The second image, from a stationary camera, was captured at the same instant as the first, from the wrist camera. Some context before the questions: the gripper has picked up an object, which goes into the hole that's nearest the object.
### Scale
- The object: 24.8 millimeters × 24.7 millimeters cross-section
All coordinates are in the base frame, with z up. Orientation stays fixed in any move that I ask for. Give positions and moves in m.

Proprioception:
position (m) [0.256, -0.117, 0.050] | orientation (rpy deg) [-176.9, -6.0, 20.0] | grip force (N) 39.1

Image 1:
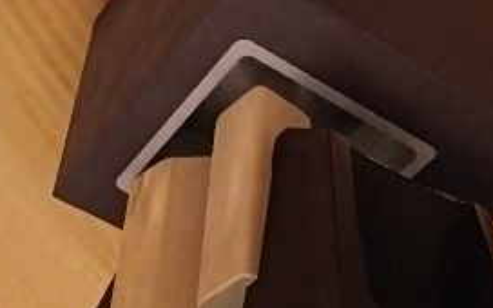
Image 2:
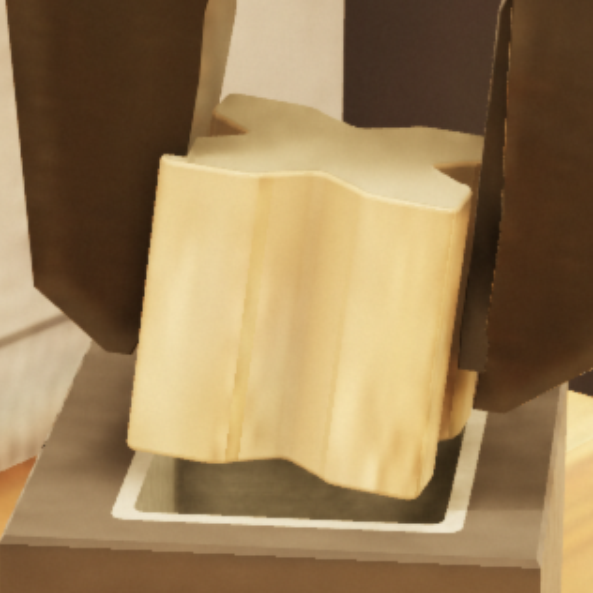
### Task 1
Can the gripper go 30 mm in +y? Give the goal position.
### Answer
[0.256, -0.087, 0.050]
